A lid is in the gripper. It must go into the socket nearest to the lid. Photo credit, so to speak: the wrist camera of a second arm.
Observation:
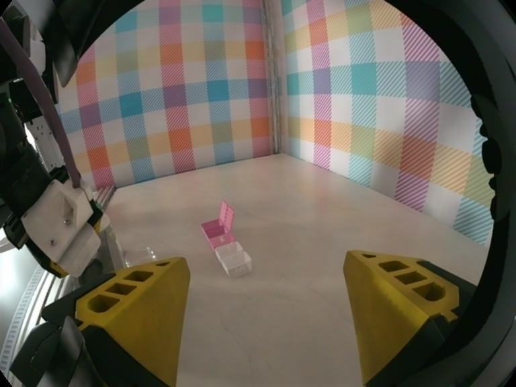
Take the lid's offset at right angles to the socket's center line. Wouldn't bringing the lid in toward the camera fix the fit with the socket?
Yes
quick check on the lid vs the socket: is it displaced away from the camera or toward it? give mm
away from the camera, 24 mm
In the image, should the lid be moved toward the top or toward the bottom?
Bottom
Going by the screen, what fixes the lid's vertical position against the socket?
Bring it lower
